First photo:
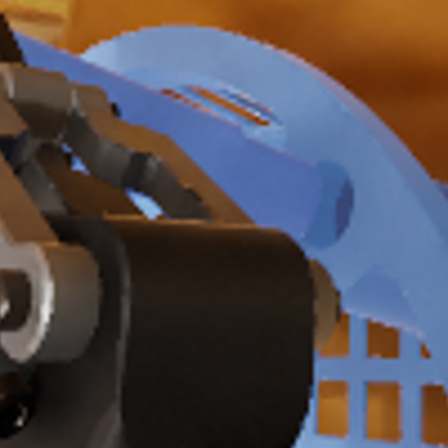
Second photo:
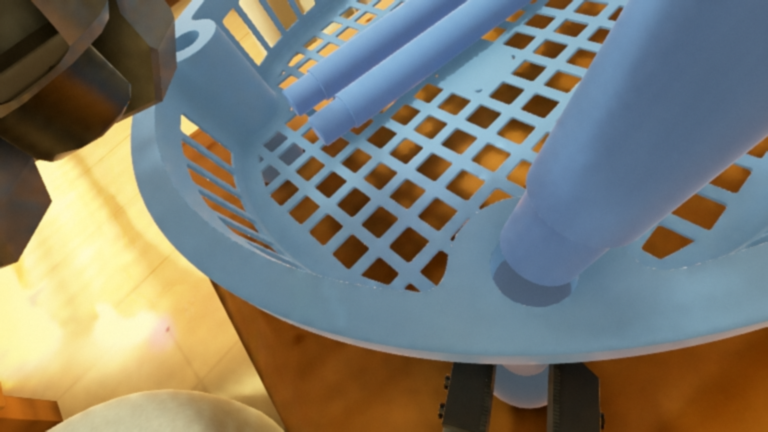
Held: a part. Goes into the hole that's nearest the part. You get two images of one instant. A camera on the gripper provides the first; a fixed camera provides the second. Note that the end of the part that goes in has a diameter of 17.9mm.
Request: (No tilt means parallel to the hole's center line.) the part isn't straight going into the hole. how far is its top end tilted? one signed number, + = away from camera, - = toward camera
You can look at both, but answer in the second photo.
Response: +8°
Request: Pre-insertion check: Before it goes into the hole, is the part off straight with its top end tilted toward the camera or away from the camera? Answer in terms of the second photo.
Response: Its top end is tilted 8° away from the camera.
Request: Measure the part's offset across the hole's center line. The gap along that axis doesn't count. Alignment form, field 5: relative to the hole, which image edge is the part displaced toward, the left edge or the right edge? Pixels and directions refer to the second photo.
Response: Right edge
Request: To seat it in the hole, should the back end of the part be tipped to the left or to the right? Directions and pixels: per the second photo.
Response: left
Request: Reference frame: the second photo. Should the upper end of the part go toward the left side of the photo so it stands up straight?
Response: Yes
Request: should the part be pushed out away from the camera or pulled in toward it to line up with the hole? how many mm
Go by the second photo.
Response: pulled in toward the camera, 2.6 mm
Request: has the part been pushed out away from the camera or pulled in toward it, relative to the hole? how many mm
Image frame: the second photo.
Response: pushed out away from the camera, 2.6 mm
